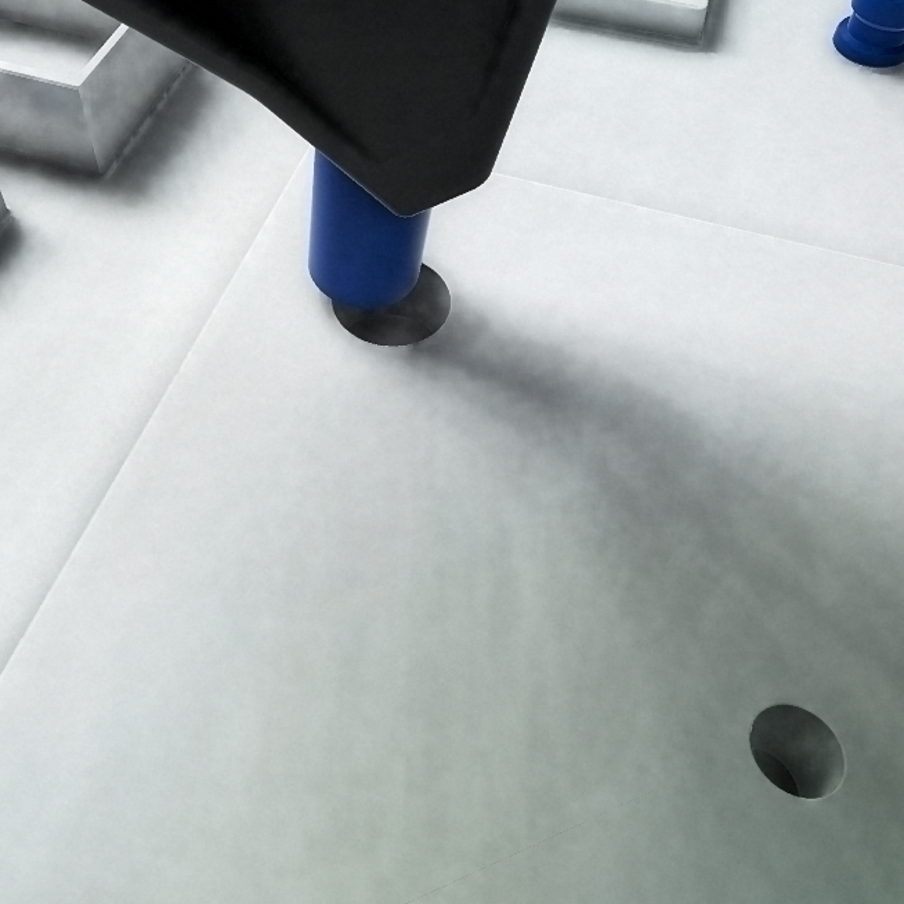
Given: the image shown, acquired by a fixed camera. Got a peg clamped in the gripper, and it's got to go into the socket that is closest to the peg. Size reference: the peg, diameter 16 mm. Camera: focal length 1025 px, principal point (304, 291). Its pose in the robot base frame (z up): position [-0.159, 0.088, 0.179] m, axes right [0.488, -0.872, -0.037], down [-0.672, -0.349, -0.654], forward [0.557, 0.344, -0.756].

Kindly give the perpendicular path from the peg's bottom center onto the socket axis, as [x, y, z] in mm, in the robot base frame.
[-1.2, -5.1, 0.0]
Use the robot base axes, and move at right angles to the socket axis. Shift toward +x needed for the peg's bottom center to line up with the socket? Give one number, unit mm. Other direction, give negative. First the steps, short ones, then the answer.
Move to the right ≈ 4.1 mm, along [0.43, -0.90, 0.00]
Move further from the camera ≈ -3.3 mm, along [0.90, 0.43, 0.00]
x: 4.1 × 0.43 + -3.3 × 0.9 = -1.2 mm
So: -1.2
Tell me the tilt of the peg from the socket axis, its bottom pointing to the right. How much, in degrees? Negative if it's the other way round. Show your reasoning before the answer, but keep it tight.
Bottom at (363, 266)
10 mm back along its center line: (369, 219)
If it were straight, that would be at (363, 216)
The difference has a component of 5.6 px to the right
At about 7.36 px/mm, that's 5.6 / 7.36 = 0.8 mm
Its rear end leans asin(0.8 / 10) = 5° that way, so its bottom points to the left
So: -5
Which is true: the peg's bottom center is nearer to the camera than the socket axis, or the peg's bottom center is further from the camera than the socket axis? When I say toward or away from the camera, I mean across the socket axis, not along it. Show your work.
Bottom at (363, 266), socket at (391, 299)
Gap along the axis ≈ 3.3 mm
Pushed straight in, it lands at (363, 281)
Its miss has a component of 17.1 px further from the camera
Scale that way ≈ 5.22 px/mm
Offset = 17.1 / 5.22 = 3.3 mm
So: further
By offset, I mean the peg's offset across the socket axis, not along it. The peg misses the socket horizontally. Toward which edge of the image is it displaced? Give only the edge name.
left
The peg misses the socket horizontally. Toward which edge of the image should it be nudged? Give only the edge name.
right
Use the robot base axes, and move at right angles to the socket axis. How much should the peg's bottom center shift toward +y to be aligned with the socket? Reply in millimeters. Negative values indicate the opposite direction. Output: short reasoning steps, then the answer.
Move to the right ≈ 4.1 mm, along [0.43, -0.90, 0.00]
Move further from the camera ≈ -3.3 mm, along [0.90, 0.43, 0.00]
y: 4.1 × -0.9 + -3.3 × 0.43 = -5.1 mm
So: -5.1
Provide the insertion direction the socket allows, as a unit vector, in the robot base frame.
[0.00, 0.00, -1.00]
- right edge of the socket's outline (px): (450, 300)
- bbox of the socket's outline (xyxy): [332, 256, 449, 345]
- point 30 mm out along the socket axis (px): (397, 138)
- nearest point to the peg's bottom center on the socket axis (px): (391, 283)
